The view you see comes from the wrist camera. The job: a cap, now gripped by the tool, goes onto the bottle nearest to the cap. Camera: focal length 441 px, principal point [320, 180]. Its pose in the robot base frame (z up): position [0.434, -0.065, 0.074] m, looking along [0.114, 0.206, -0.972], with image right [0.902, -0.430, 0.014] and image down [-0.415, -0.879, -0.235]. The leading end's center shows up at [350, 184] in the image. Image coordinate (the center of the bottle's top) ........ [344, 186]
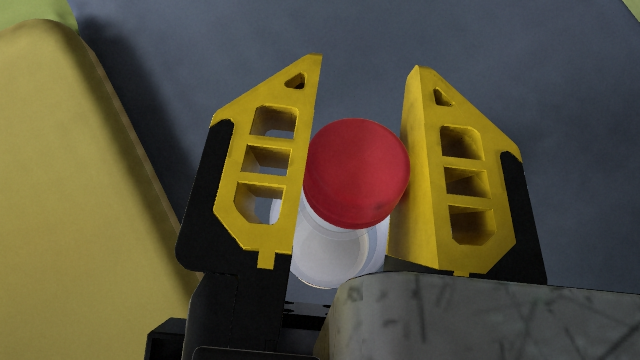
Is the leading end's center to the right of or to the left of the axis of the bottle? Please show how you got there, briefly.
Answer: Leading end at [350, 184], bottle at [344, 186]
Gap along the axis ≈ 5.8 mm
Pushed straight on, it lands at [349, 188]
Its miss has a component of 4.8 px to the right
Scale that way ≈ 2.99 px/mm
Offset = 4.8 / 2.99 = 1.6 mm
=> right
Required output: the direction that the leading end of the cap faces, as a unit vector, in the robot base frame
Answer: [-0.19, -0.20, -0.96]
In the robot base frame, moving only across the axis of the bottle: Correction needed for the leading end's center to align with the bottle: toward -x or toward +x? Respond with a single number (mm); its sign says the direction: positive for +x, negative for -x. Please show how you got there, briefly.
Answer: Move to the right ≈ -1.6 mm, along [0.90, -0.43, 0.00]
Move toward the bottom of the picture ≈ -0.8 mm, along [-0.43, -0.90, 0.00]
x: -1.6 × 0.9 + -0.8 × -0.43 = -1.1 mm
=> -1.1
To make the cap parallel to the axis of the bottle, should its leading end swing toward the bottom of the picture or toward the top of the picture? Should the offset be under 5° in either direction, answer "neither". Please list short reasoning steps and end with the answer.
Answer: Leading end at [350, 184]
10 mm back along its center line: [355, 169]
If it were straight, that would be at [353, 177]
The difference has a component of 8.3 px toward the top of the picture
At about 3.23 px/mm, that's 8.3 / 3.23 = 2.6 mm
Its back end leans asin(2.6 / 10) = 15° that way, so its leading end points toward the bottom of the picture
=> up
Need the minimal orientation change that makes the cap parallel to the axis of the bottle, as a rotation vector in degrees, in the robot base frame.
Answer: [11, -11, 0]
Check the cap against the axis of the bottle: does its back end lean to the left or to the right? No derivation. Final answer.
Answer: right
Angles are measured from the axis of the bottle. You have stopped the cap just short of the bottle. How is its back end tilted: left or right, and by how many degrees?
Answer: Right, 5°
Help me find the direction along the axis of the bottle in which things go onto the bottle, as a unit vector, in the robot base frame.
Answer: [0.00, 0.00, -1.00]
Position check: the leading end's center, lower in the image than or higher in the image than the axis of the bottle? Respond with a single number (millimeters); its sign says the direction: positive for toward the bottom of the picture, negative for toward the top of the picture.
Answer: 0.8
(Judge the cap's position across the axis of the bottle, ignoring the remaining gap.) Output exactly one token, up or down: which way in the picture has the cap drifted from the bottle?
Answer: down
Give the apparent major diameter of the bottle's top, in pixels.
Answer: 85 px
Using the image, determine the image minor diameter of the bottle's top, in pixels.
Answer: 81 px
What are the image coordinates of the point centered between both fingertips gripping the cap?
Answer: [367, 65]
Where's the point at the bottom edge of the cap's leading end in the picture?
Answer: [353, 230]
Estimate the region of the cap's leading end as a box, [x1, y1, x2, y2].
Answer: [302, 144, 398, 230]
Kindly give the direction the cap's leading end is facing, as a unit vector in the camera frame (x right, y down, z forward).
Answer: [-0.10, 0.48, 0.87]
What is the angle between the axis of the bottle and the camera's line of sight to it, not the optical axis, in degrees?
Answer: 13°
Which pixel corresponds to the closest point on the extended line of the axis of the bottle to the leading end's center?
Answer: [345, 182]
